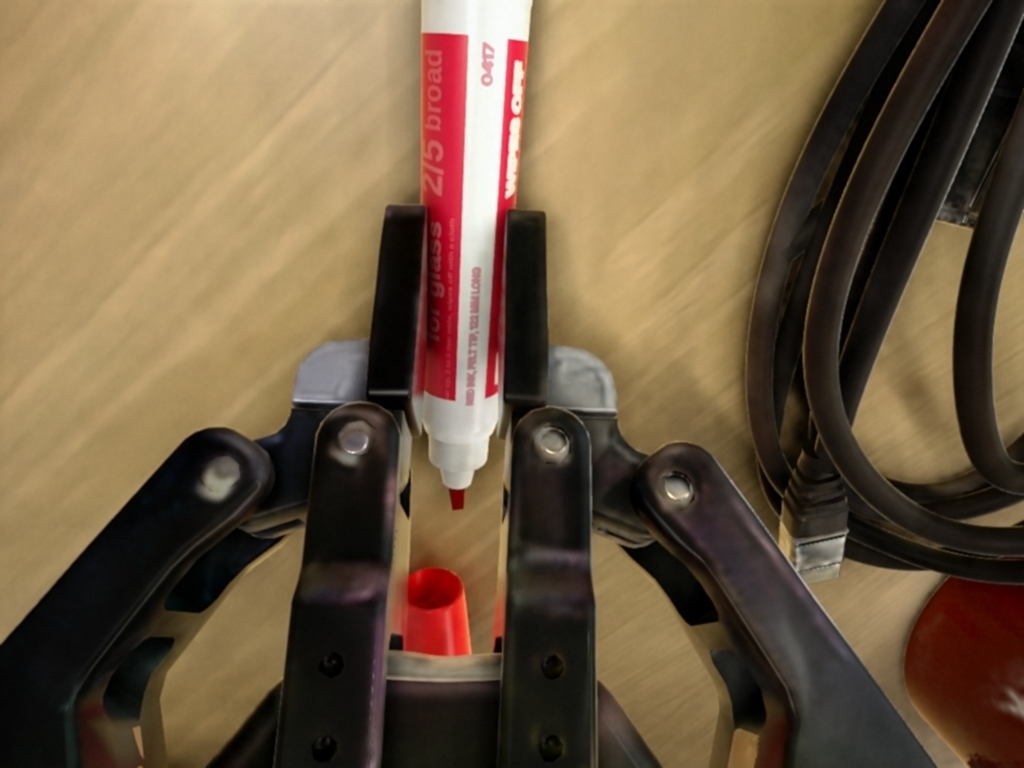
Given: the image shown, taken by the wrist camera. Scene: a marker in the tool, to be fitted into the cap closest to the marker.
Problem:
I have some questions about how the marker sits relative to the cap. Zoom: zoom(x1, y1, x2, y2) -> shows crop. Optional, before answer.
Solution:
zoom(350, 380, 640, 670)
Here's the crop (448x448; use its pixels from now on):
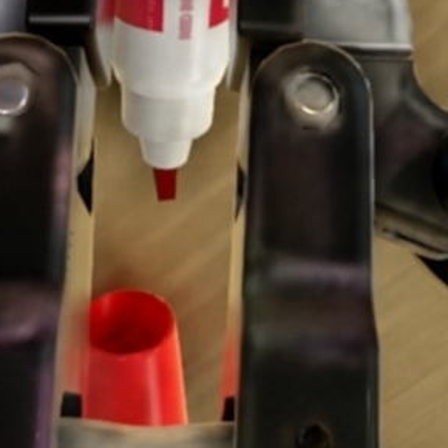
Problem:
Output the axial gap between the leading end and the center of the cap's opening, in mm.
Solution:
23.8 mm
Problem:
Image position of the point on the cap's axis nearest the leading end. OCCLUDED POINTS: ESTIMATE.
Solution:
(118, 197)
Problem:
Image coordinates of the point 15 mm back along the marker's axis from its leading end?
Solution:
(168, 109)
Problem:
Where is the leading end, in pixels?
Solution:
(165, 195)
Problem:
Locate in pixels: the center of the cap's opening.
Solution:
(126, 322)
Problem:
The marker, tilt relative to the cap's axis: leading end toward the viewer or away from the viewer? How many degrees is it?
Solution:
Away, 1°
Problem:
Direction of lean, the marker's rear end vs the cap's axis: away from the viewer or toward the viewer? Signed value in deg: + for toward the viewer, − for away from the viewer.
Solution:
1
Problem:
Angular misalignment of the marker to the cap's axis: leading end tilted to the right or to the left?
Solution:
Left
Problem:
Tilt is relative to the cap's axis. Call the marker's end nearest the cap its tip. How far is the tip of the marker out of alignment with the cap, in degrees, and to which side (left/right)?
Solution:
3 degrees, left
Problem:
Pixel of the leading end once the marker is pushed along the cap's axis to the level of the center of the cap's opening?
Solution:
(169, 319)
